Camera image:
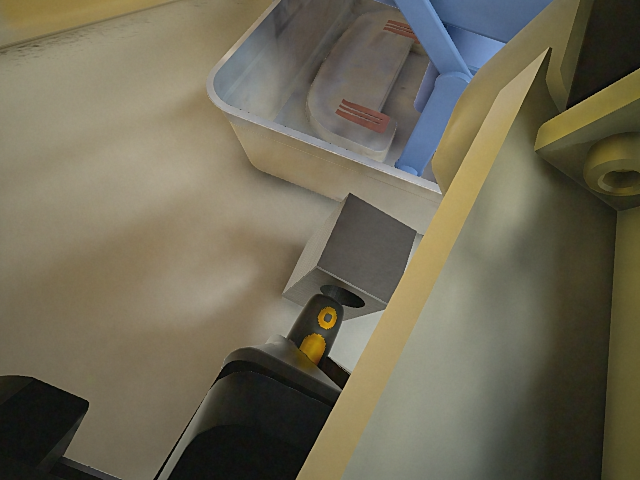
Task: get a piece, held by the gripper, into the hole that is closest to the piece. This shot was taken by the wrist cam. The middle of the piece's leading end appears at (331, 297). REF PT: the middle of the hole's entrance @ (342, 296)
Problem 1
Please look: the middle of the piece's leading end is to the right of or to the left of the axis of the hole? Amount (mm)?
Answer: 3.7 mm left

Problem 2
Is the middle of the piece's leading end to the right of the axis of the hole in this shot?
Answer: no

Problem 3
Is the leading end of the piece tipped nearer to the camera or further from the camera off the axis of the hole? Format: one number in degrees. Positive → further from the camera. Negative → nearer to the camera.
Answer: -14

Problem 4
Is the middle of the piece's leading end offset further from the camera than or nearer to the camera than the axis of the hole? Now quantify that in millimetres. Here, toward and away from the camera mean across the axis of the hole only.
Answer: 0.4 mm further

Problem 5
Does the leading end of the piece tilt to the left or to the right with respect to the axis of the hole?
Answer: right

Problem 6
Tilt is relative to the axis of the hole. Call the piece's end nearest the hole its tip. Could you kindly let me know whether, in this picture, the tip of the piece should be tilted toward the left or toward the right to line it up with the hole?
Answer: The tip should be tilted toward the left.

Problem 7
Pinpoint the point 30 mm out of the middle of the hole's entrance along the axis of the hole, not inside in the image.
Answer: (312, 372)

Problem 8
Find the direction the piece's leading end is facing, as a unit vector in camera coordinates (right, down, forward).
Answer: [0.46, -0.87, 0.20]

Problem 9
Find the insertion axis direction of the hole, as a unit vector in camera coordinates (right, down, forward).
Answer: [0.38, -0.82, 0.43]

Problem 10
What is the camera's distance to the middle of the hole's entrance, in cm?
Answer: 12.9 cm

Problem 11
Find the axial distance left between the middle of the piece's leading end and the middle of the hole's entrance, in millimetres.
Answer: 1.9

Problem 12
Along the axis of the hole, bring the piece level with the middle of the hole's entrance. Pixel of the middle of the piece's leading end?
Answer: (333, 293)

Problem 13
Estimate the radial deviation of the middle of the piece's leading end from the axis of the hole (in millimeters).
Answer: 3.7
